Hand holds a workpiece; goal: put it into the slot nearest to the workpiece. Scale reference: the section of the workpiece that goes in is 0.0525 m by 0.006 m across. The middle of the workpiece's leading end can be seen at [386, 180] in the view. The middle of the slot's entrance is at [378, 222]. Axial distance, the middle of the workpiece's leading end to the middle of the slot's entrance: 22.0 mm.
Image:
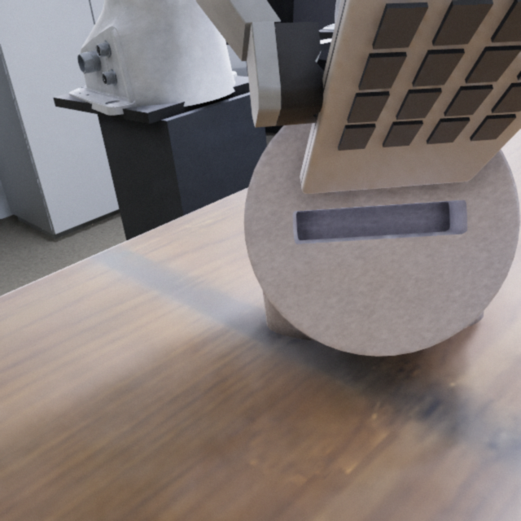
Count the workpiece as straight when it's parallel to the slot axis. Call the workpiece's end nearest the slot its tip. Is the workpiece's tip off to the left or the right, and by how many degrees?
The left, 8°

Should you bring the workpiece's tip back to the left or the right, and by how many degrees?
The right, 8°

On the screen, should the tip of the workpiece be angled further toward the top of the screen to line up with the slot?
Yes

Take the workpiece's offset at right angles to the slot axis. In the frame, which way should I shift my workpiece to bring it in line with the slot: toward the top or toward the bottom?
bottom

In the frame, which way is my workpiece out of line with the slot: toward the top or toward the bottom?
top

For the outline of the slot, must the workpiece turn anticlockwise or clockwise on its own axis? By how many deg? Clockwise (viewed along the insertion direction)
3° clockwise

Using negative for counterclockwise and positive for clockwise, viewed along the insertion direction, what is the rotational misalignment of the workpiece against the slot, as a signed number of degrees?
-3°
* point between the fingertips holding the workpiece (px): [432, 112]
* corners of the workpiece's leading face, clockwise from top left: [301, 178], [466, 164], [469, 182], [303, 196]
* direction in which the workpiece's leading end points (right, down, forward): [-0.04, 0.28, 0.96]
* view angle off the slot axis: 5°
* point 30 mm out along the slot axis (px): [388, 224]
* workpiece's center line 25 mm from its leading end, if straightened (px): [396, 175]
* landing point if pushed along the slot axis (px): [379, 183]
